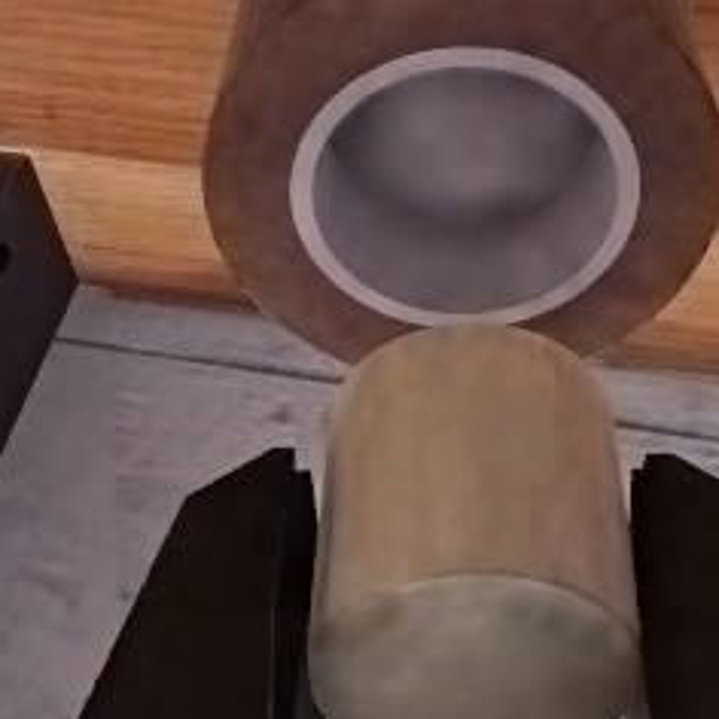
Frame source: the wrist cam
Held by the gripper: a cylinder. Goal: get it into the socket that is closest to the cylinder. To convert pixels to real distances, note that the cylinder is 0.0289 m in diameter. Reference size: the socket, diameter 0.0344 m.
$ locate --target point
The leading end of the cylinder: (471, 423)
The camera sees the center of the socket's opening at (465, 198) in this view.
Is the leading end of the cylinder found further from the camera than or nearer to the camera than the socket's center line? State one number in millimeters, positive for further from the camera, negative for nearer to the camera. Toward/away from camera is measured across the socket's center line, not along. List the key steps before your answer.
Leading end at (471, 423), socket at (465, 198)
Gap along the axis ≈ 23.9 mm
Pushed straight in, it lands at (465, 273)
Its miss has a component of 75.0 px further from the camera
Scale that way ≈ 6.86 px/mm
Offset = 75.0 / 6.86 = 10.9 mm
So: +10.9

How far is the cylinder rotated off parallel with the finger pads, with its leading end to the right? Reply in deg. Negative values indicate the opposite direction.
0

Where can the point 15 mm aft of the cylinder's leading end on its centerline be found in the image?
(473, 541)

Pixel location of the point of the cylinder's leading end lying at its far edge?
(474, 517)

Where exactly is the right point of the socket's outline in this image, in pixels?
(618, 192)

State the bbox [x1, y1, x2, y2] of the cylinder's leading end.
[329, 317, 612, 517]

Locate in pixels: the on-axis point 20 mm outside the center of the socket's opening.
(470, 317)

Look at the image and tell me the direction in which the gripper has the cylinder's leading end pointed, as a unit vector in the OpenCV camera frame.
[-0.01, -0.58, 0.82]

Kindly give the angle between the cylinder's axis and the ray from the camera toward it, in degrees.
46°

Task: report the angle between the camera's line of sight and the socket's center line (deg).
37°

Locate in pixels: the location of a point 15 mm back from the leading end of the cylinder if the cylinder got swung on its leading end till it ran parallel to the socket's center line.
(475, 541)
